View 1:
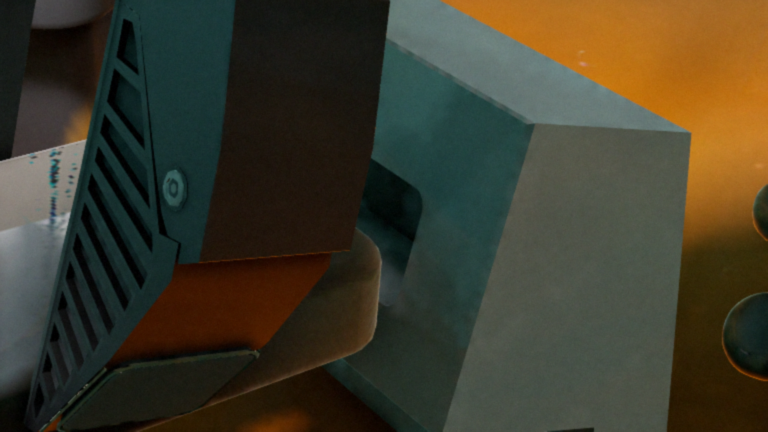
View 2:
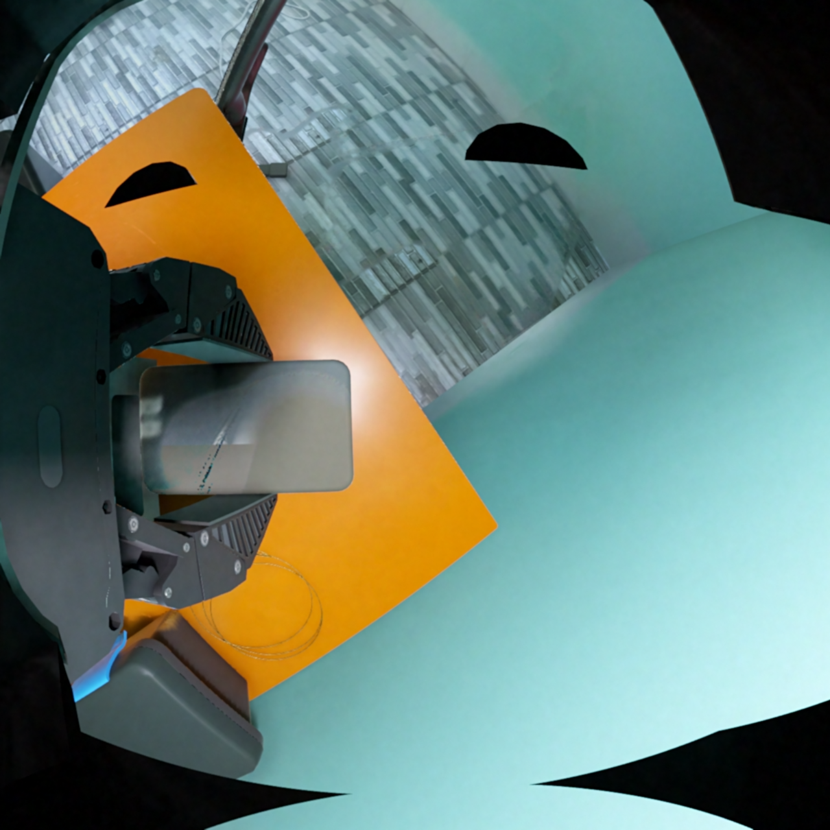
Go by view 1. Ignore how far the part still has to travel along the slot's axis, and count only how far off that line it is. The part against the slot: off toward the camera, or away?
toward the camera

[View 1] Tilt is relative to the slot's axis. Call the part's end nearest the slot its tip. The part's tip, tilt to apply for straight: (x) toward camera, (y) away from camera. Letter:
y

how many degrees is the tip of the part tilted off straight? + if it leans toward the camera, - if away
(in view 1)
+3°

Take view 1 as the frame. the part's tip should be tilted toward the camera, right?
no

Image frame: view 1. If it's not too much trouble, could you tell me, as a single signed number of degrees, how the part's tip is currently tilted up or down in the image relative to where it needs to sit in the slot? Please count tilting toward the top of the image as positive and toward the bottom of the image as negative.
+15°

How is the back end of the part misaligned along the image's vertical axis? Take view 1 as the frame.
Tilted down

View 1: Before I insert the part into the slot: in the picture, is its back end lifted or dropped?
Dropped

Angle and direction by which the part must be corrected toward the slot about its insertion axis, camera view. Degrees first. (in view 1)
3° counterclockwise

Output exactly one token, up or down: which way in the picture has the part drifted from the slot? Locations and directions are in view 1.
down
